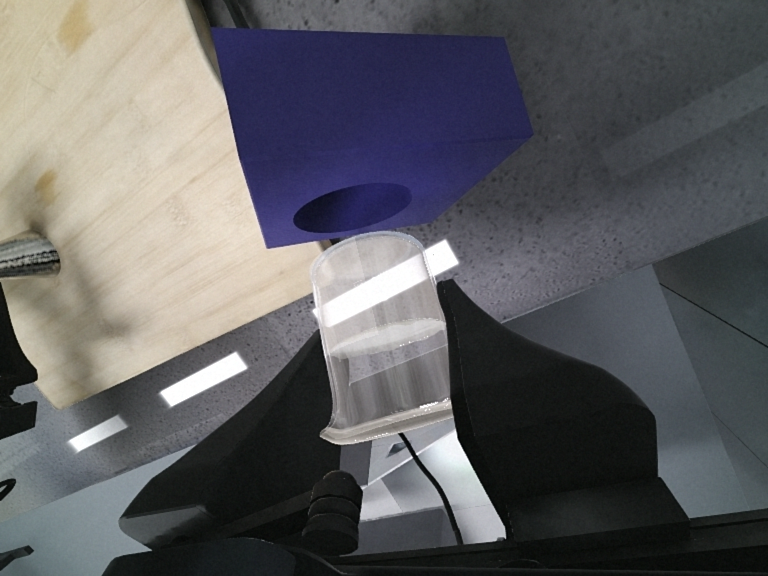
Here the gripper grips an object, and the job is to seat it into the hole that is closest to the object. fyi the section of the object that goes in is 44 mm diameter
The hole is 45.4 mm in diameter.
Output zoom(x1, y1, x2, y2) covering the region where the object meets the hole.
zoom(110, 110, 530, 530)
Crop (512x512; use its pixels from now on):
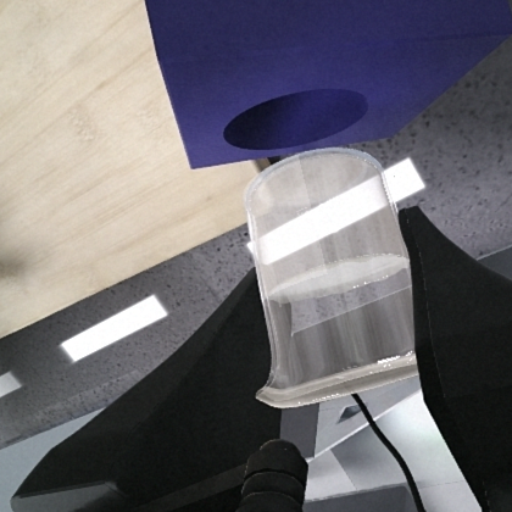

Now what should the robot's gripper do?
Tilt the object's rear end 14° to the far side, pivoting on its leading end. Move the object 3.5 mm to the near side. Then push it straight in.

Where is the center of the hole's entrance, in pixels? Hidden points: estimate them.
(297, 124)

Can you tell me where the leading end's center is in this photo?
(312, 178)

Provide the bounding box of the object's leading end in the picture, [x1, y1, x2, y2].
[248, 143, 374, 205]

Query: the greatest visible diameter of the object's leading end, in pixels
129

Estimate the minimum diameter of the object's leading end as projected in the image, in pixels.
56

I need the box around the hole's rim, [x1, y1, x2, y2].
[223, 88, 368, 149]

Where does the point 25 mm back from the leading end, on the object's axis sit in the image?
(331, 254)

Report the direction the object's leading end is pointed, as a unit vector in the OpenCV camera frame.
[-0.24, -0.91, 0.33]

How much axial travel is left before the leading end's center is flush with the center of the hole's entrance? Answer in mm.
17.1 mm

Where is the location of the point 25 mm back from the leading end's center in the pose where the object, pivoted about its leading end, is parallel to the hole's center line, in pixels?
(331, 256)

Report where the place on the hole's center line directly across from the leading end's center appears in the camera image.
(310, 176)

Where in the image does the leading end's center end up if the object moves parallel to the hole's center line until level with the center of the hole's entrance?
(299, 127)
